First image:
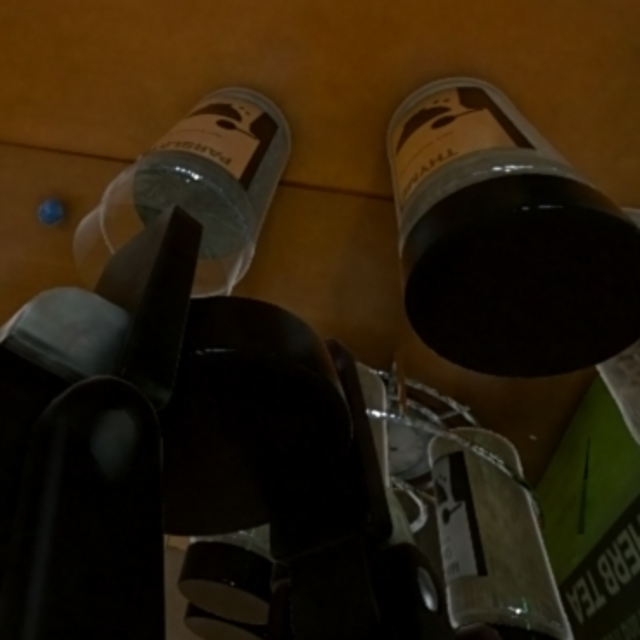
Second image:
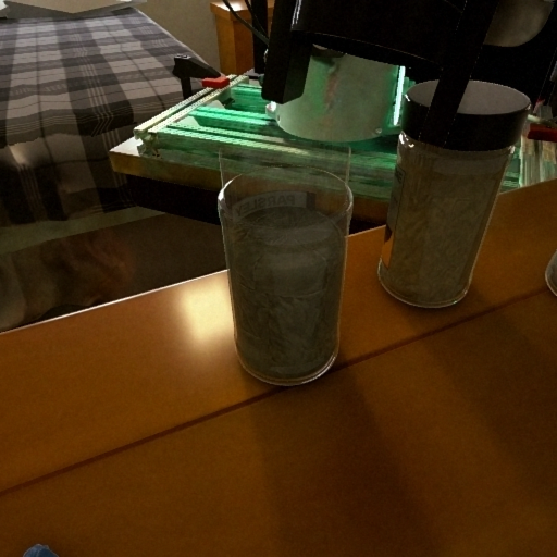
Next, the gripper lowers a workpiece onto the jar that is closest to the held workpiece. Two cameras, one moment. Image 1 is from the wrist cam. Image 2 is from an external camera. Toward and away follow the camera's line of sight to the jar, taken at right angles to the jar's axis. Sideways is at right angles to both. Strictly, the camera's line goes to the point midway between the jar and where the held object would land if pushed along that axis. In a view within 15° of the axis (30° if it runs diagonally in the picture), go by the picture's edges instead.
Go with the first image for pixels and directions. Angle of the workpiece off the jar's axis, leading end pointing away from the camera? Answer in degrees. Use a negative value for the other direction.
14

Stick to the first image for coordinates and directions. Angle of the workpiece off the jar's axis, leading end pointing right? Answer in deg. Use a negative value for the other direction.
-14

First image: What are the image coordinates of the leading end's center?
(216, 392)

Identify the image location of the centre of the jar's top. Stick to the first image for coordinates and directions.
(172, 239)

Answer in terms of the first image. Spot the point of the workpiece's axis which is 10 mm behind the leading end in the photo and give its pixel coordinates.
(217, 442)

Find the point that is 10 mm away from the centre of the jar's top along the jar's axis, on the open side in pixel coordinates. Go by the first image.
(156, 263)

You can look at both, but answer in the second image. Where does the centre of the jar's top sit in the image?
(285, 192)

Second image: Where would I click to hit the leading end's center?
(367, 52)

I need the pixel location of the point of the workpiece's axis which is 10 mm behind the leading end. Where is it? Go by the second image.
(378, 11)

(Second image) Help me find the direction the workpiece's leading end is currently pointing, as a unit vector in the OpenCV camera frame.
[-0.22, 0.89, 0.40]

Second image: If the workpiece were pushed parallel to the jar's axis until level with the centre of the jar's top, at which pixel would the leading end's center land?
(354, 179)

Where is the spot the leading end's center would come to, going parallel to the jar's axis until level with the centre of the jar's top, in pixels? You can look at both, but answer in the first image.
(260, 262)

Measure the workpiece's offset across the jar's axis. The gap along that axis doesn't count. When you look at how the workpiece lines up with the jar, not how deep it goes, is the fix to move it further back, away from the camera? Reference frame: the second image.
No

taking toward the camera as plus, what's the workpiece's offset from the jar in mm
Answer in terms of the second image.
-9.8 mm
